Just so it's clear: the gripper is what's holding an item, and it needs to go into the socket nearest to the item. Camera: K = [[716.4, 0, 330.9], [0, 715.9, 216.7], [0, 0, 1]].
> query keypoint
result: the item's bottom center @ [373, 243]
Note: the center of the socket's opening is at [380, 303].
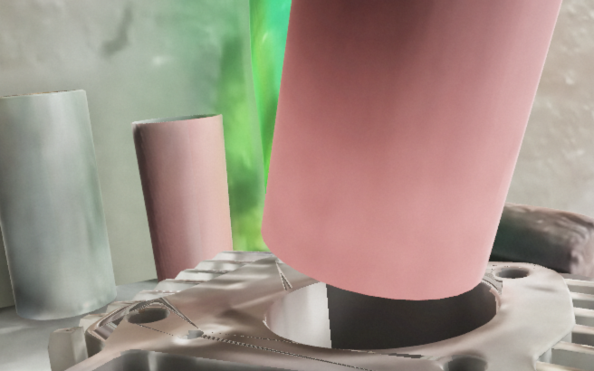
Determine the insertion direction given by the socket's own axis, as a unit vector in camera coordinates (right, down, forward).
[0.08, 0.98, 0.21]
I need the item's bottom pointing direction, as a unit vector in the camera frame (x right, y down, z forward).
[-0.17, 0.92, 0.37]
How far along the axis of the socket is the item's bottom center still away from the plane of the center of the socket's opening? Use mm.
12 mm
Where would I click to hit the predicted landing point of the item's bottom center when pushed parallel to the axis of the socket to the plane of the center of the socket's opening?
[377, 301]
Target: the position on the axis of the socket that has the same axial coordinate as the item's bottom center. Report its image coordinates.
[376, 245]
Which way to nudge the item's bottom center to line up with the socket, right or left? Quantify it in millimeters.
1 mm right
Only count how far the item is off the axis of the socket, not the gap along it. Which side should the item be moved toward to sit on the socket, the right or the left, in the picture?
right
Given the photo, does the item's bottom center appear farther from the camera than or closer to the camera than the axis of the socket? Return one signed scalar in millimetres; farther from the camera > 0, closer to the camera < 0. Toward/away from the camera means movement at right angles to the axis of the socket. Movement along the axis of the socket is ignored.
1
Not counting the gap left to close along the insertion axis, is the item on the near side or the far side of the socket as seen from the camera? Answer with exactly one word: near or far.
far
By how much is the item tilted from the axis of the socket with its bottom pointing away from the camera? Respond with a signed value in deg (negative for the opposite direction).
9.4
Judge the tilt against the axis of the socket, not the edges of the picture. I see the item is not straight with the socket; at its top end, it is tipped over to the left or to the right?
It is tipped to the right.
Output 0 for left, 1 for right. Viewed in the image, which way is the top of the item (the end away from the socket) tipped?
1
